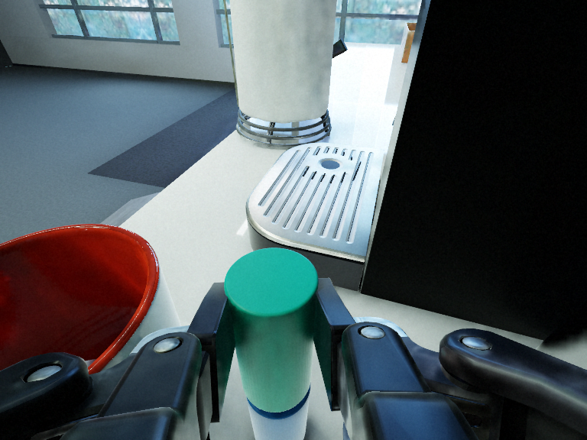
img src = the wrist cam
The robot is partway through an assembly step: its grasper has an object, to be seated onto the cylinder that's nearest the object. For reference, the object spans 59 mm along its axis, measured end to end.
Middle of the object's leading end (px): (276, 375)
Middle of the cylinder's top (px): (277, 380)
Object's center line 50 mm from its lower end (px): (272, 296)
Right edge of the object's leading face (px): (310, 371)
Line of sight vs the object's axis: 27 degrees
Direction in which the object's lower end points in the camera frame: [-0.01, 0.82, 0.57]
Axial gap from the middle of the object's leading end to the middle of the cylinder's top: 7 mm
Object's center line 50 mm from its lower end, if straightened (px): (272, 304)
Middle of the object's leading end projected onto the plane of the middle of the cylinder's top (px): (277, 382)
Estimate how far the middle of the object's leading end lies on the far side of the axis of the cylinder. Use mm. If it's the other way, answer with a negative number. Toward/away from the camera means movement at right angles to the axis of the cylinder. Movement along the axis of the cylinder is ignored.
-1
